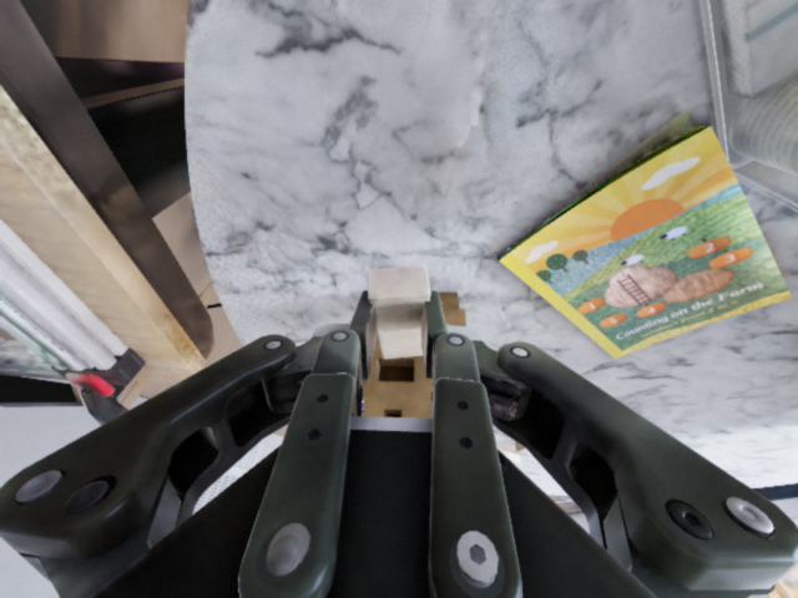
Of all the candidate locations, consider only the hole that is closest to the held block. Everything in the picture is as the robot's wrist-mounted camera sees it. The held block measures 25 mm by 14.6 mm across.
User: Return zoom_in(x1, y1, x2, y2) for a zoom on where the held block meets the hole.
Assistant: zoom_in(280, 250, 450, 420)
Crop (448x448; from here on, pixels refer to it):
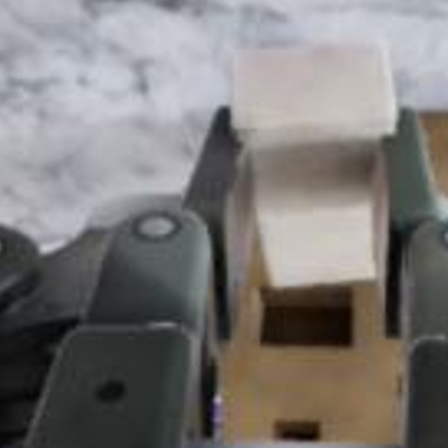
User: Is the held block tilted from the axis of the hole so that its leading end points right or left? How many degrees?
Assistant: left, 2 deg
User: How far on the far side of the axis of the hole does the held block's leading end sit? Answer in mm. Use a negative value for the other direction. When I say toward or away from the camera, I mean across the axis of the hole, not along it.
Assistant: +7.2
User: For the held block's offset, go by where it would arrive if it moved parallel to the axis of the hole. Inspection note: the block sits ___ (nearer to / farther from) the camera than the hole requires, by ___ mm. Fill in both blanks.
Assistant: Farther from, 7.2 mm
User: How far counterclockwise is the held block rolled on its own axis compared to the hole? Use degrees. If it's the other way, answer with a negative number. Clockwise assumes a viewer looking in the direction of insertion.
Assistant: +8
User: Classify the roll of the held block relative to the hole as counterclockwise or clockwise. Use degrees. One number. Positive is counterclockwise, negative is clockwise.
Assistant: +8
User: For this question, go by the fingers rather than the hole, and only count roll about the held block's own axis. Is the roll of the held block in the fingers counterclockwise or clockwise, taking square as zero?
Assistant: counterclockwise
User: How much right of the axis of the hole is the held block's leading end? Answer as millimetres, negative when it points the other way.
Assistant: +7.9
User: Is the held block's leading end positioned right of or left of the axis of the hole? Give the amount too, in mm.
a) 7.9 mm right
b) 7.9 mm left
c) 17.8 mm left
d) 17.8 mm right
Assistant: a
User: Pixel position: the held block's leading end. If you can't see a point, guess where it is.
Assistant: (321, 254)
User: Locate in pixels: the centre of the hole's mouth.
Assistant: (302, 315)
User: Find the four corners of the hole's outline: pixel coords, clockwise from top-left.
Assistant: (254, 284), (353, 287), (352, 347), (249, 344)
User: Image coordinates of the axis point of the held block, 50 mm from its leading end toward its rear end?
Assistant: (315, 157)
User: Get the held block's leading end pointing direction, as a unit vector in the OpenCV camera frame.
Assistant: [0.03, 0.49, 0.87]
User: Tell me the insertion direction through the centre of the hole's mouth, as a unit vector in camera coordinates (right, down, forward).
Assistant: [0.06, 0.49, 0.87]
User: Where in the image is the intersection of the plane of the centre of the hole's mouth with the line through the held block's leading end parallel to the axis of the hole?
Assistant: (326, 282)
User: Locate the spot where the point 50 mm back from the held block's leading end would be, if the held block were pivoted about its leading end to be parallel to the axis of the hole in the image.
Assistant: (306, 159)
